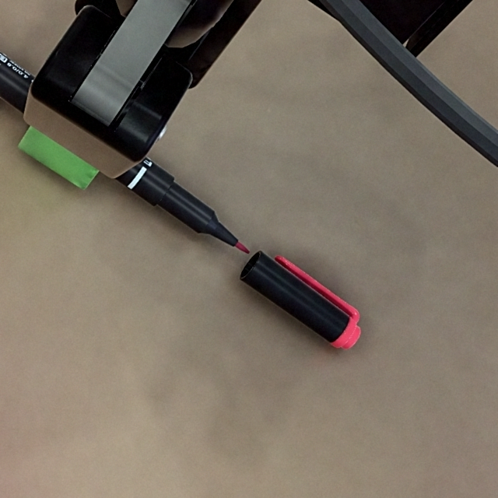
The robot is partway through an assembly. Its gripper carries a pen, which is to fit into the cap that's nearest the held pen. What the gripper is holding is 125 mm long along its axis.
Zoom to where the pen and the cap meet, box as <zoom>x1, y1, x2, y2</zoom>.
<zoom>150, 200, 270, 320</zoom>
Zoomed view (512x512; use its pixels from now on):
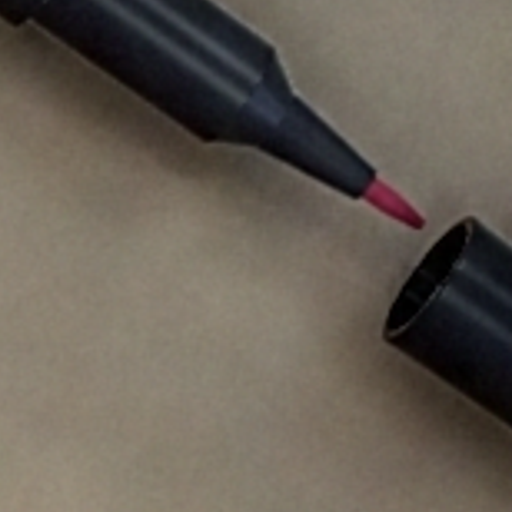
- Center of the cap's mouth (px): x=427, y=277
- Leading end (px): x=424, y=227
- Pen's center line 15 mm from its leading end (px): x=253, y=104
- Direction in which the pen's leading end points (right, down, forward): [0.79, 0.57, 0.22]
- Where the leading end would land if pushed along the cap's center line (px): x=444, y=241
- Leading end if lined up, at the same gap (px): x=407, y=263
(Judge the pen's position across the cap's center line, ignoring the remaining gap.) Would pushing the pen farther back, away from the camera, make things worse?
Yes
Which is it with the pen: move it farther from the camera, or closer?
Move it closer to the camera, 2.3 mm.
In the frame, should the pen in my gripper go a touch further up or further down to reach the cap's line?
down
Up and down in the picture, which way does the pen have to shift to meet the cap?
Down
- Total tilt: 1 deg
